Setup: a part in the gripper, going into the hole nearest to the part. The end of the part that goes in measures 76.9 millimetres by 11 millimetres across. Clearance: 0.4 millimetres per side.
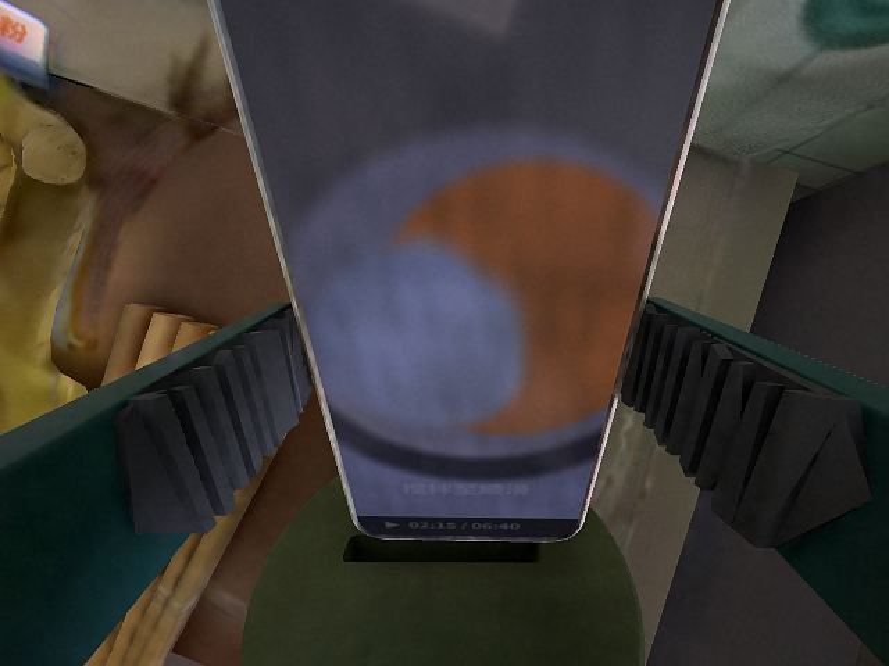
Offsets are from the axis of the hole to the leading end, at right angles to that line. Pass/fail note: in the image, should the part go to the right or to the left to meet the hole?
To the left
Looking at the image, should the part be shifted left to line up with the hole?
Yes
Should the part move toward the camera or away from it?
away
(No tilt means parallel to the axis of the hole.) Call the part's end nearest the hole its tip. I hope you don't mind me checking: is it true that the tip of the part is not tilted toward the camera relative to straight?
Yes
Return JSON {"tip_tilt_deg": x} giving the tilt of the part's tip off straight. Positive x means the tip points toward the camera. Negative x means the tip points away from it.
{"tip_tilt_deg": -11}
